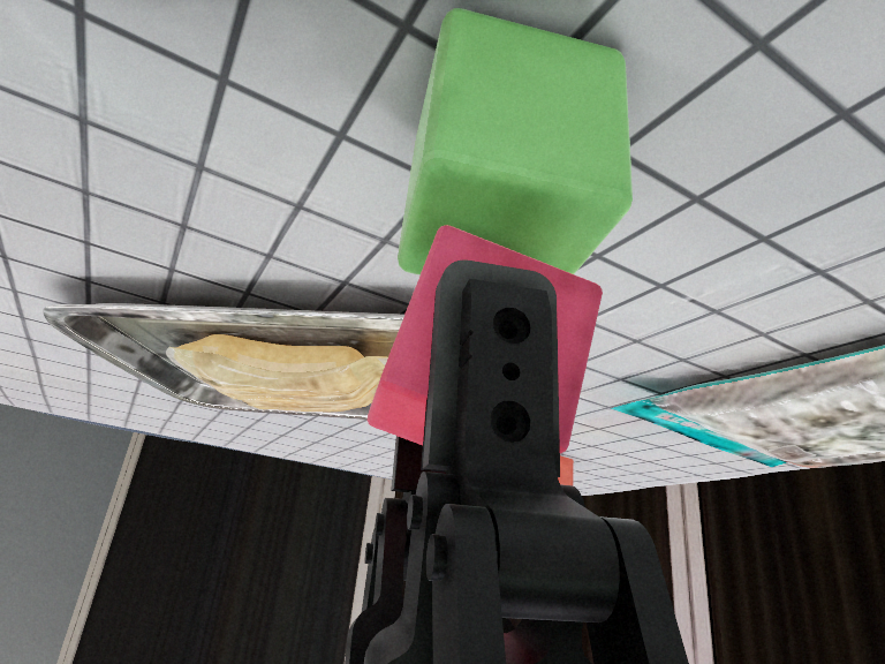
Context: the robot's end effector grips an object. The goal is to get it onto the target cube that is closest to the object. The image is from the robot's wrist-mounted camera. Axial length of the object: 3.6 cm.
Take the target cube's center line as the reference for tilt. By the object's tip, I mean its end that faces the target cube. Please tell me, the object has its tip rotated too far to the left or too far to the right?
Too far to the right.

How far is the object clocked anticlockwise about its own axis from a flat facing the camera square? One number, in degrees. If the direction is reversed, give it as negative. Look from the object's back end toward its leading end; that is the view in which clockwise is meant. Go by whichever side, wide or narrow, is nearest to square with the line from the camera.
-9

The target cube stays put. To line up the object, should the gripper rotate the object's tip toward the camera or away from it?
Rotate the tip 2° toward the camera.

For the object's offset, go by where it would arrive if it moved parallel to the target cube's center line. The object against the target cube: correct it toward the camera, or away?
away

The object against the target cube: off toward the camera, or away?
toward the camera
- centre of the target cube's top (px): (500, 245)
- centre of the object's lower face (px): (499, 289)
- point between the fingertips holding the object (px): (467, 341)
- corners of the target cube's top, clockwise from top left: (427, 164), (632, 209), (551, 302), (398, 273)
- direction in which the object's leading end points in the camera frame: [0.30, -0.86, 0.41]
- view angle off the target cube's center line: 56 degrees
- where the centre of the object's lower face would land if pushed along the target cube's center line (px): (503, 228)
